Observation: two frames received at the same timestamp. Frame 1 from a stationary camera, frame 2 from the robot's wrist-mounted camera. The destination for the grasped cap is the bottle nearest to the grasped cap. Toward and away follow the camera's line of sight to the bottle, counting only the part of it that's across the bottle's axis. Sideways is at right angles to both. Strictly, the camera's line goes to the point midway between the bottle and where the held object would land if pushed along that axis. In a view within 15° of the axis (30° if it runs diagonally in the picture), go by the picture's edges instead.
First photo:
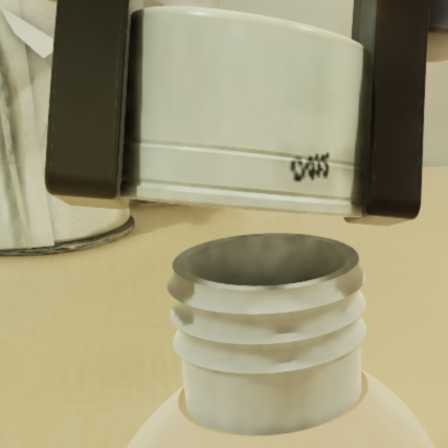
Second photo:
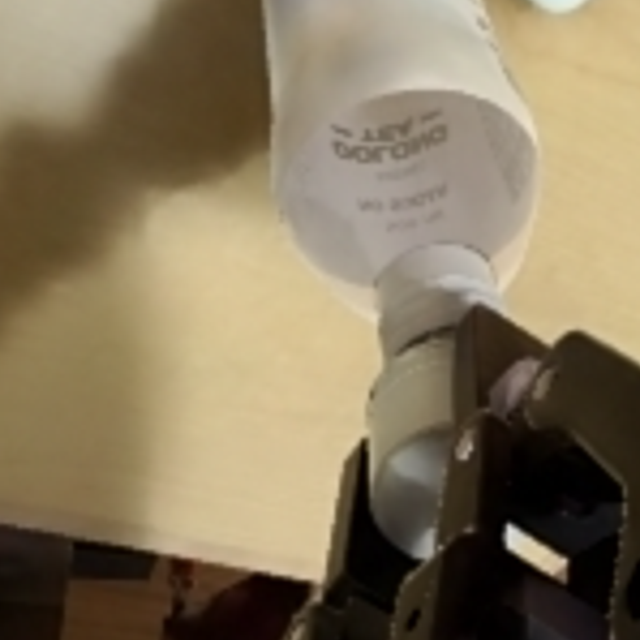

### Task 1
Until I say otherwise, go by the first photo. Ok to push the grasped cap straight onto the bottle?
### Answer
Not yet. Tilt the grasped cap's rear end 7 deg to the left and 14 deg nearer to the camera, pivoting on its leading end. Move the grasped cap 2.7 mm to the right. Then slide it straight on.

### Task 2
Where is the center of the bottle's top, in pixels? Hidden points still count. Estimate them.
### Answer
(268, 258)

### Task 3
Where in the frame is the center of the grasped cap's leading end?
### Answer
(245, 206)

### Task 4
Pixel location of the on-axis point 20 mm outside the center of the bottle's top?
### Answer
(260, 117)

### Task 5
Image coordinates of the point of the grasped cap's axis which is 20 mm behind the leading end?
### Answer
(254, 59)

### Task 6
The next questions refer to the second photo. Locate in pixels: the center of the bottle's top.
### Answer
(452, 367)

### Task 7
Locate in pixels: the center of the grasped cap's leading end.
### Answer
(450, 407)

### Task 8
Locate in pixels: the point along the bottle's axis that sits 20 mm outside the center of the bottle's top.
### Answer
(473, 456)

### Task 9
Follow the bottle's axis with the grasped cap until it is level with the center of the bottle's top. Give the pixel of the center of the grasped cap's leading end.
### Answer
(443, 375)

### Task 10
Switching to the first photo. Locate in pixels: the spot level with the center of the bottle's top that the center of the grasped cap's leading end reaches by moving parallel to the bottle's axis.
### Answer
(248, 259)
